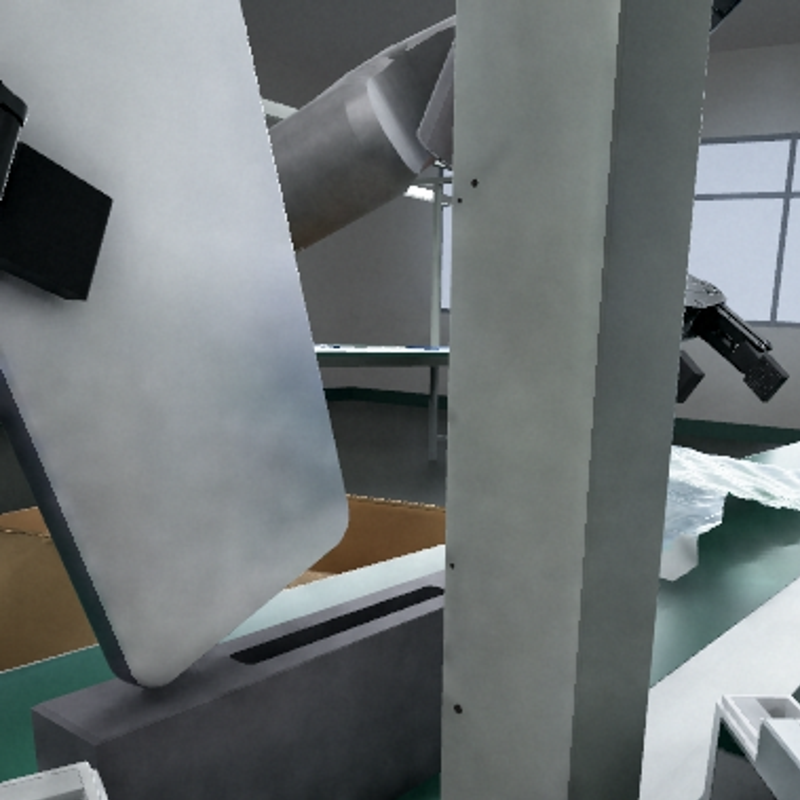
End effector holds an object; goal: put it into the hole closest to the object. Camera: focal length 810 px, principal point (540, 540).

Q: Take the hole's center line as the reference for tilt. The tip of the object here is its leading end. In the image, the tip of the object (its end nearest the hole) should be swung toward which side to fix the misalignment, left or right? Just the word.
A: left
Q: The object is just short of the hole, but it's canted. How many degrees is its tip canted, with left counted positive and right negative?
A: -11°
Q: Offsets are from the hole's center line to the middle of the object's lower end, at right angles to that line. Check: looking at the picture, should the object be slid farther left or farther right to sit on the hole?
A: Farther right
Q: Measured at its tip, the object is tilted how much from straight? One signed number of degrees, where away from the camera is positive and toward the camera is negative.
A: +14°
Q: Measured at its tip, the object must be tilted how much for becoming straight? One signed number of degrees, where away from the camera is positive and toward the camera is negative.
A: -14°
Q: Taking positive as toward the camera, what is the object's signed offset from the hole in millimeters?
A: +18 mm
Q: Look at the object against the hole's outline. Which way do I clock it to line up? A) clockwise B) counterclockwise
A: A
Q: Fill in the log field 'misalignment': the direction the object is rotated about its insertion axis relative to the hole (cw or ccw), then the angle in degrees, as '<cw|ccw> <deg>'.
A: ccw 9
